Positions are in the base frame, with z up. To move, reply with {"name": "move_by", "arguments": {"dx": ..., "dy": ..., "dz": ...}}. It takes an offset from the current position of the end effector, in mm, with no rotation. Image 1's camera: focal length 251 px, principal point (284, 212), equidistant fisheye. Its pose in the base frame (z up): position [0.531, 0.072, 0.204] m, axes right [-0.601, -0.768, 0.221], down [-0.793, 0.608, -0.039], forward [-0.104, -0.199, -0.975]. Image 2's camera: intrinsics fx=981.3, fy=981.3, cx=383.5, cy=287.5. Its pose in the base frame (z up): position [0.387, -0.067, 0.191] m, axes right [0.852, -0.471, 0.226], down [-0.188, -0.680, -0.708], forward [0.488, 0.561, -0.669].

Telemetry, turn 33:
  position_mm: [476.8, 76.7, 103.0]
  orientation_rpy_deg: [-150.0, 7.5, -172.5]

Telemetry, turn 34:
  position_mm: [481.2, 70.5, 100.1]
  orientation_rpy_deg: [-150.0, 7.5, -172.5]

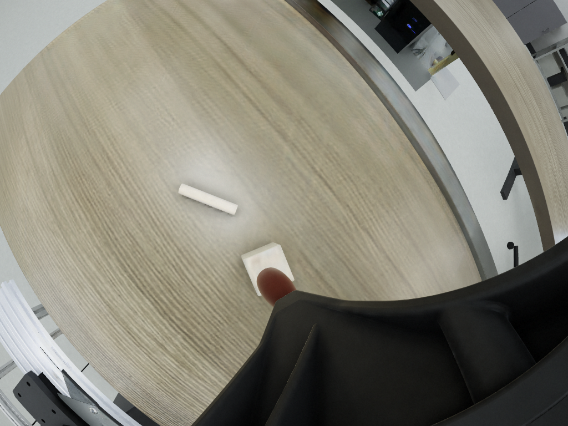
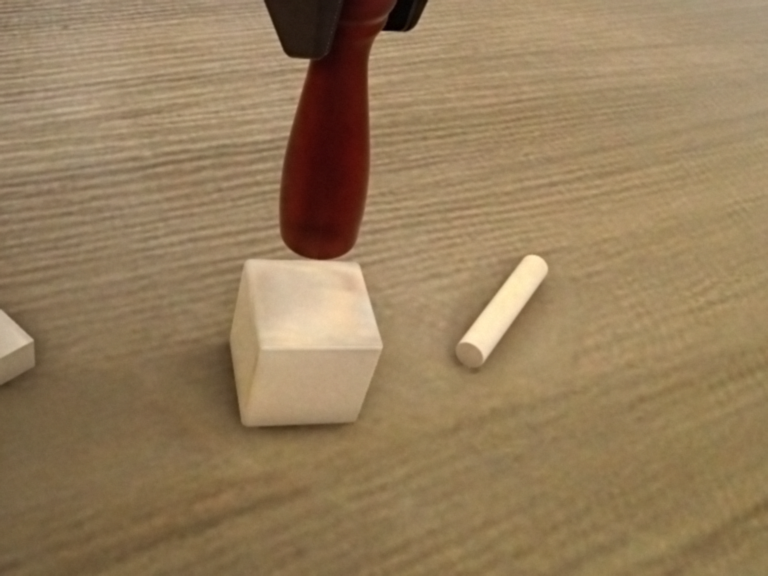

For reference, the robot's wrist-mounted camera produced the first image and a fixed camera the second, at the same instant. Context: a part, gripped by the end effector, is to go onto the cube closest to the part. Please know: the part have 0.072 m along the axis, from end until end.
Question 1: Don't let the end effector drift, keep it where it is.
{"name": "move_by", "arguments": {"dx": 0.0, "dy": 0.0, "dz": 0.0}}

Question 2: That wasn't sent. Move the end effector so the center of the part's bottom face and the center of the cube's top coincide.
{"name": "move_by", "arguments": {"dx": 0.2, "dy": -3.7, "dz": -17.8}}

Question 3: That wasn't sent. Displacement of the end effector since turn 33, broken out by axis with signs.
[4.4, -6.2, -2.9]
